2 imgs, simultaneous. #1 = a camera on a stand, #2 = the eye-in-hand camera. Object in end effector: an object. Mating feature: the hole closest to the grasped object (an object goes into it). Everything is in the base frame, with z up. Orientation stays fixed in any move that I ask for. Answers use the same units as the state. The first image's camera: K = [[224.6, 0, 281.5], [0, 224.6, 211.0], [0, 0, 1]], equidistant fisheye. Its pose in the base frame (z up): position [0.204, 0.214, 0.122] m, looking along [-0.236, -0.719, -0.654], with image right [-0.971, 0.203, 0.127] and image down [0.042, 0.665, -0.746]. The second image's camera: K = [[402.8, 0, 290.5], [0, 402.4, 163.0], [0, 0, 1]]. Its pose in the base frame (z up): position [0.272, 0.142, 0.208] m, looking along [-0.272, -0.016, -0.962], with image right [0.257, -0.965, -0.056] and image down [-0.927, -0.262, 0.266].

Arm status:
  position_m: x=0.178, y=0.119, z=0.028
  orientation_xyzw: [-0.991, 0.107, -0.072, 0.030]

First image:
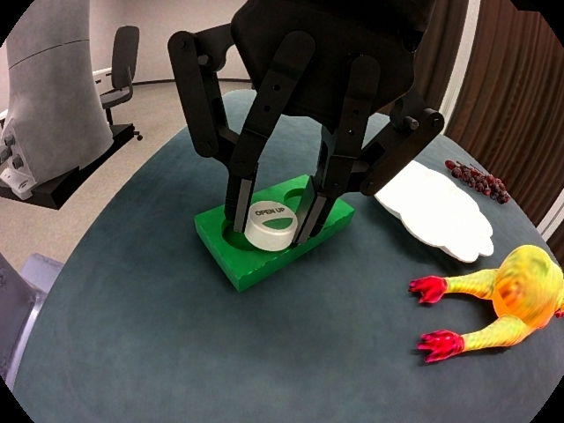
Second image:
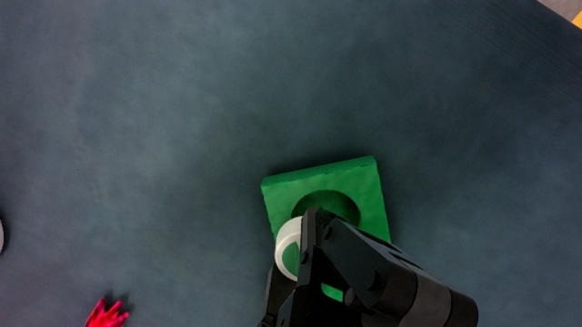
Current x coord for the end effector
0.178
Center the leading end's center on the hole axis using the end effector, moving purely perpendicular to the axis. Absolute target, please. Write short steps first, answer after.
Now at x=0.178, y=0.119, z=0.028
Move by x=0.012, y=-0.007, z=0.000
x: 0.178 + 0.012 = 0.190
y: 0.119 - 0.007 = 0.112
z: 0.028 + 0.000 = 0.028
=> x=0.190, y=0.112, z=0.028
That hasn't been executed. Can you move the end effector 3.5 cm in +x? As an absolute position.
x=0.213, y=0.119, z=0.028
